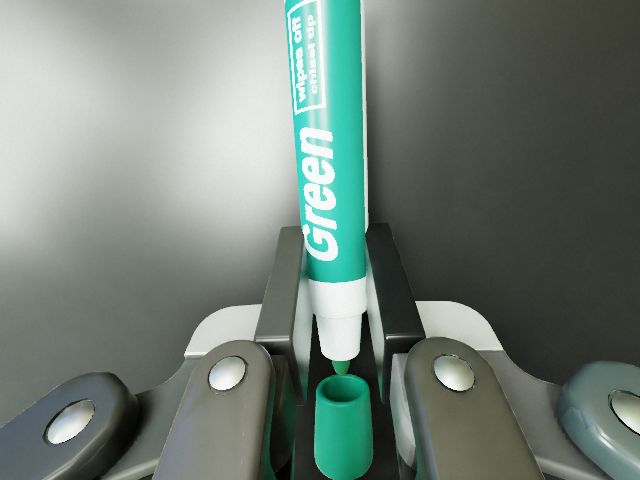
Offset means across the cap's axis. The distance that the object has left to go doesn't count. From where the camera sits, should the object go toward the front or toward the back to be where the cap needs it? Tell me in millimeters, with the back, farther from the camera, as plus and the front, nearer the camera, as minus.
+3.0 mm

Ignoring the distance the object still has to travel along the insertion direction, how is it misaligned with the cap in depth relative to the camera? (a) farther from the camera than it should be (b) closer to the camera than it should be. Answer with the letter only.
b

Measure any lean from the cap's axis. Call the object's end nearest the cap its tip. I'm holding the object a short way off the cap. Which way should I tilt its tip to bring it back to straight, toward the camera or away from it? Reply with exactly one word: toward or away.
toward

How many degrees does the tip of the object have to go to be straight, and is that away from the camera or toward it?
5.3°, toward the camera
